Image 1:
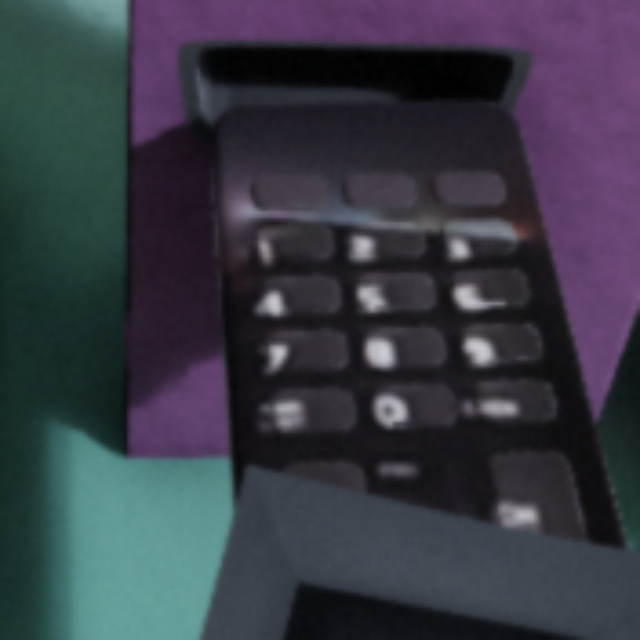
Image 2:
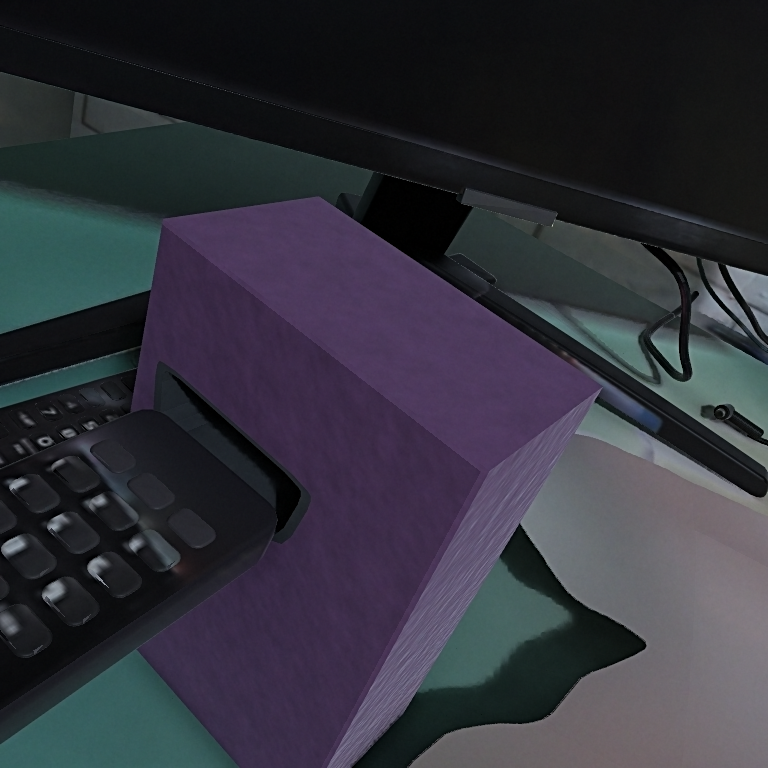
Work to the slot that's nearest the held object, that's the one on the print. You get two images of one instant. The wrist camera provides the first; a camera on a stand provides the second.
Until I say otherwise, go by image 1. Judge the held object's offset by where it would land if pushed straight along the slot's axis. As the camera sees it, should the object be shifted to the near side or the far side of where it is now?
the near side
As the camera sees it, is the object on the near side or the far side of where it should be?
the far side
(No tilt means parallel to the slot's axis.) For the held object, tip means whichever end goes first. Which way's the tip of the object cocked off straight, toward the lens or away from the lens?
Toward
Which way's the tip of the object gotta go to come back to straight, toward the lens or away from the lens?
Away
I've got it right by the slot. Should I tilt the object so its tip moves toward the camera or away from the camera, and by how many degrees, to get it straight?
Tip away from the camera, 3°
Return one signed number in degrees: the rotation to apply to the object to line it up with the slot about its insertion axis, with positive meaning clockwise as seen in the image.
2
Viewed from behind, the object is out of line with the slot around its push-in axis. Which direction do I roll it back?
Clockwise
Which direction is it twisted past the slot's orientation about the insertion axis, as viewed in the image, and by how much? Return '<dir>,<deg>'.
counterclockwise,2
